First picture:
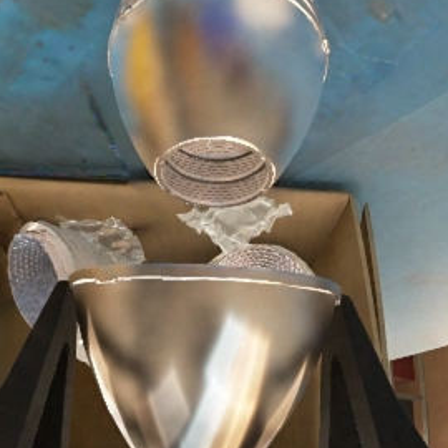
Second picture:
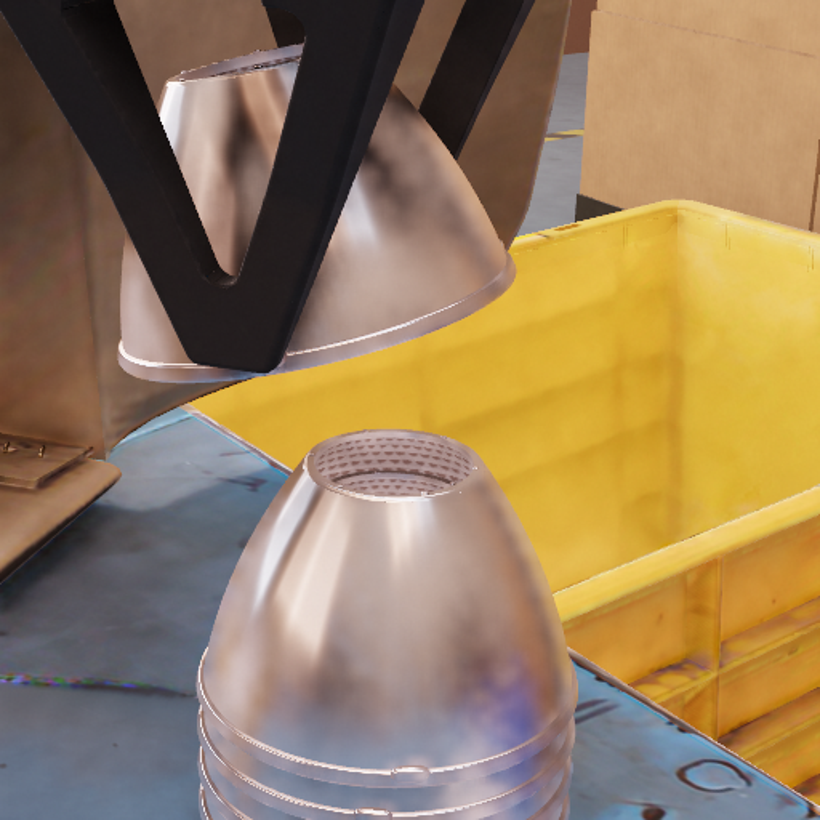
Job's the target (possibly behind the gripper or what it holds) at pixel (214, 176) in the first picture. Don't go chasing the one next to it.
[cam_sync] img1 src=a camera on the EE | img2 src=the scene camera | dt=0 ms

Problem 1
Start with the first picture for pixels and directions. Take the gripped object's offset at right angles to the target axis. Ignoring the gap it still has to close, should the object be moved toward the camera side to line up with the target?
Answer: Yes

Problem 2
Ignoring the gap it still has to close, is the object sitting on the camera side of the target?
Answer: No

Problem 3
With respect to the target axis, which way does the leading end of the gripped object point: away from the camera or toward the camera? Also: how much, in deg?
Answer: toward, 14°

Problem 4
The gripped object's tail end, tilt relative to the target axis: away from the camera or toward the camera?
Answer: away

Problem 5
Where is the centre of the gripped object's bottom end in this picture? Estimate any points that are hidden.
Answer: (204, 288)

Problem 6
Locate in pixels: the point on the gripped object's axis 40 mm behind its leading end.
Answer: (197, 438)

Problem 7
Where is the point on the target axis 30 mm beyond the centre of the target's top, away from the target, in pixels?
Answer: (211, 282)

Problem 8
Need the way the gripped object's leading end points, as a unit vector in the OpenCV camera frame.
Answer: [0.05, -0.96, 0.28]

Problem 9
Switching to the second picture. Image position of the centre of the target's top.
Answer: (393, 461)

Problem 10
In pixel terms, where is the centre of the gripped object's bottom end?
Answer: (317, 313)

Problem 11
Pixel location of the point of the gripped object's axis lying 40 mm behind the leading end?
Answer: (264, 88)

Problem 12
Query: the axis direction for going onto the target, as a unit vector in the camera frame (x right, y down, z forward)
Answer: [-0.03, 0.93, 0.36]

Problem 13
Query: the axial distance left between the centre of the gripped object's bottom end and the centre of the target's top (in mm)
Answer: 25.7 mm

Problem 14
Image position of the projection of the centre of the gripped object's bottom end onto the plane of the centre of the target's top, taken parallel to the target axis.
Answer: (316, 447)

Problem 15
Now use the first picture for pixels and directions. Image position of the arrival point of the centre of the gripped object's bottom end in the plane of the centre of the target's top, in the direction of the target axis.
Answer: (208, 206)
